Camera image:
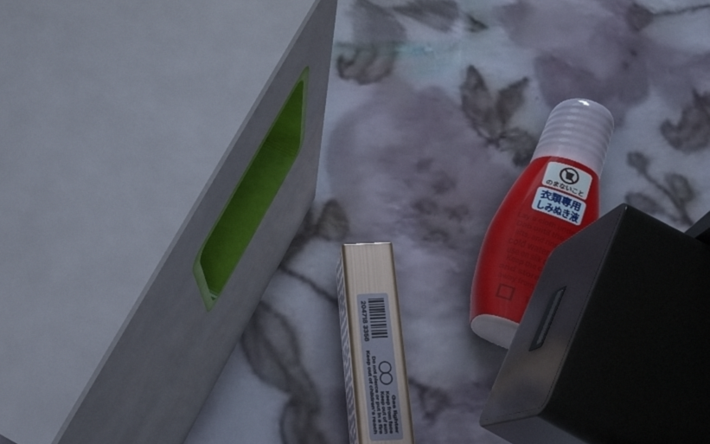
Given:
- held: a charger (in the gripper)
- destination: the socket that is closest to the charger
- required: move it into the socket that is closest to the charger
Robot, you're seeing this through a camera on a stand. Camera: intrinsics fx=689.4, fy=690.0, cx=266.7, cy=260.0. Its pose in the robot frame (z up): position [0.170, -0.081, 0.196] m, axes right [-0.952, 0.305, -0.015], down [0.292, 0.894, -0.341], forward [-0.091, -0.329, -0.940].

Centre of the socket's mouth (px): (256, 195)
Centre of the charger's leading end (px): (546, 318)
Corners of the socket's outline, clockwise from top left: (304, 73), (299, 148), (213, 304), (198, 256)
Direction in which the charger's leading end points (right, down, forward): [-0.88, -0.48, 0.07]
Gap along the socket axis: 59 mm
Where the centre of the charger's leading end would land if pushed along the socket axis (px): (251, 183)
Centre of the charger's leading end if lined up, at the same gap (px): (533, 322)
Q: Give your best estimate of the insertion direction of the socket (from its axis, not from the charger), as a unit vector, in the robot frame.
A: [0.71, -0.70, 0.00]
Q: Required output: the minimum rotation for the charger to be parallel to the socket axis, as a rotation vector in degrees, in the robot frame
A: [4, 4, 1]
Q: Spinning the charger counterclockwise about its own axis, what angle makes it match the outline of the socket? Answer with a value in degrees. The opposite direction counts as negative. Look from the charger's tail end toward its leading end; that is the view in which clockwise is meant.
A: 1
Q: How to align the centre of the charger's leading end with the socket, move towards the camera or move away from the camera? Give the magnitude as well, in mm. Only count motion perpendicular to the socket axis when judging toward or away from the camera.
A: Away, 8 mm
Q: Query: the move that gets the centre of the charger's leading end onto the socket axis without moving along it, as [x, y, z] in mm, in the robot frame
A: [-1.0, -1.0, -7.8]
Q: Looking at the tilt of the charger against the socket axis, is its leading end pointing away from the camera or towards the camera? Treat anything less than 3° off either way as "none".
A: Towards
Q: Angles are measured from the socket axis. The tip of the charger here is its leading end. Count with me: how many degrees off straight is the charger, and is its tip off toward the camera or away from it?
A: 5 degrees, toward the camera.
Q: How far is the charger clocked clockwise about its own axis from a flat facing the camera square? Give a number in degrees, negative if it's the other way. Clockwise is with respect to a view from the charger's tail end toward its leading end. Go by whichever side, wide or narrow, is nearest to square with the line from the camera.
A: 24
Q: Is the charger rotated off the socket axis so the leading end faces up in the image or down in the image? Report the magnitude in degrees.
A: Up, 4°
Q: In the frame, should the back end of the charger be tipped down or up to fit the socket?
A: up
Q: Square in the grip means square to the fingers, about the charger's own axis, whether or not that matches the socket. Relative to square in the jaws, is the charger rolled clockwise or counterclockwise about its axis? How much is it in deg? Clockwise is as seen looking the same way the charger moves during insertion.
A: Counterclockwise, 1°
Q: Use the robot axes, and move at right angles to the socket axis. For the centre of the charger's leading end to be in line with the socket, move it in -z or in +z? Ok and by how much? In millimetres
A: -z, 8 mm
